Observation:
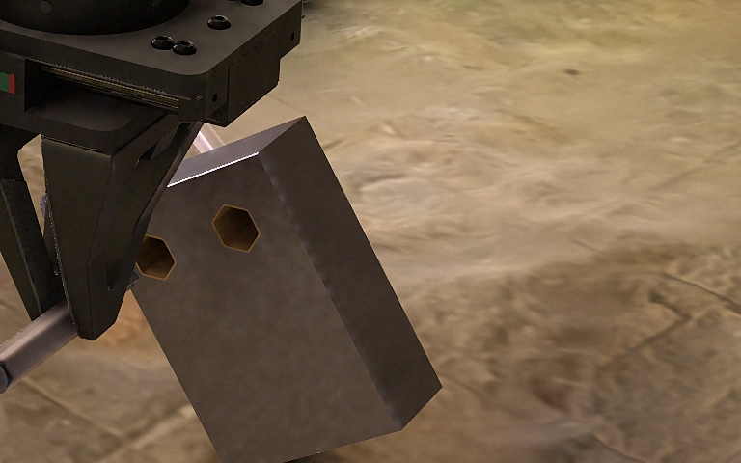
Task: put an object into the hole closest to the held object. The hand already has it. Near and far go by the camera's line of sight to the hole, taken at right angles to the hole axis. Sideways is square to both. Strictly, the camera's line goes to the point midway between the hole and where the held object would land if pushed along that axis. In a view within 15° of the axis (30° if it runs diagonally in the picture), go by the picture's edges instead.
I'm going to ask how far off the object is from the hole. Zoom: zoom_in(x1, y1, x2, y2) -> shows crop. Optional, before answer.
zoom_in(80, 160, 240, 320)
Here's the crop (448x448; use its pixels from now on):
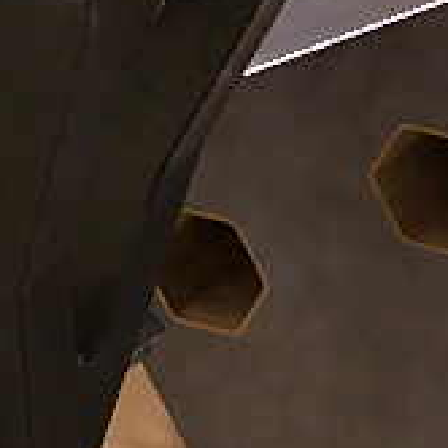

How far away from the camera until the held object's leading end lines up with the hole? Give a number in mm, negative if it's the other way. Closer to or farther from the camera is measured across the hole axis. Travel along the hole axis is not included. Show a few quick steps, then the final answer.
Leading end at (131,318), hole at (203,270)
Gap along the axis ≈ 21.6 mm
Pushed straight in, it lands at (240,231)
Its miss has a component of 54.1 px toward the camera
Scale that way ≈ 7.06 px/mm
Offset = 54.1 / 7.06 = 7.7 mm
Final answer: 7.7
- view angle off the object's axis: 37°
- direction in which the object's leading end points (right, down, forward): [0.40, -0.35, 0.84]
